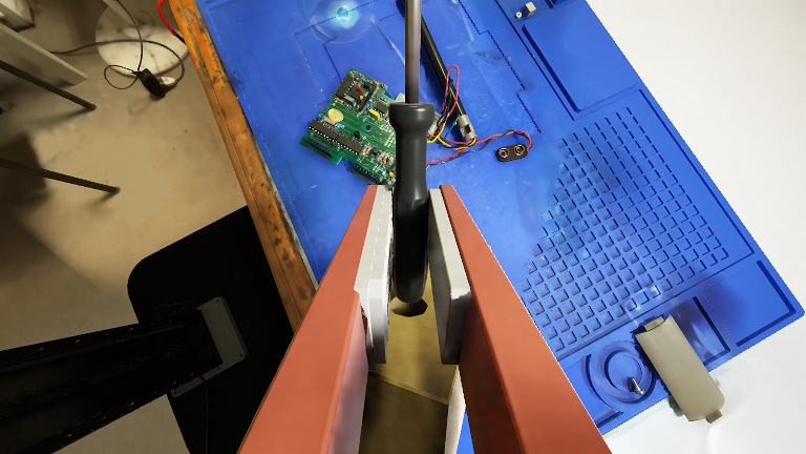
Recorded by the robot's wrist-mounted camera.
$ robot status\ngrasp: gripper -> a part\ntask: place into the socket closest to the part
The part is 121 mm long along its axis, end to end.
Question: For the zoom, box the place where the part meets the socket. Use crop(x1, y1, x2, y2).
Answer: crop(310, 160, 500, 350)
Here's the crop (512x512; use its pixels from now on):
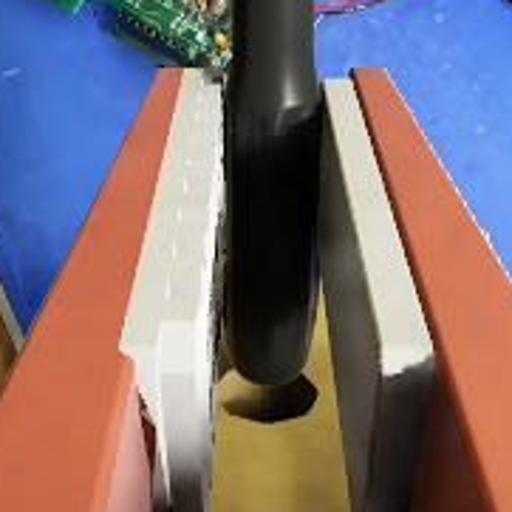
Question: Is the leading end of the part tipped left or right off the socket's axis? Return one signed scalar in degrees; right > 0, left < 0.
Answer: 1
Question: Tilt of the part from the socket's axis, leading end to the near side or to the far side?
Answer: far side
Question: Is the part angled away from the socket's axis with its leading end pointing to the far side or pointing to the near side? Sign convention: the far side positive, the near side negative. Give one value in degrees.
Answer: 14
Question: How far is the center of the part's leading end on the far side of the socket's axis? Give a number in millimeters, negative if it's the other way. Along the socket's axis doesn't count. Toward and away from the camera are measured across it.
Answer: 2.6
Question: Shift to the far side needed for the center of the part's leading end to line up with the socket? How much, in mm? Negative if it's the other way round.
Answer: -2.6
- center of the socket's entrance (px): (266, 391)
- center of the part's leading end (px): (268, 365)
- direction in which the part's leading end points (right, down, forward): [0.00, 0.87, 0.49]
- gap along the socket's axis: 2.1 mm
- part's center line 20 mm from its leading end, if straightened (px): (273, 214)
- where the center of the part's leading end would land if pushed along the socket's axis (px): (267, 380)
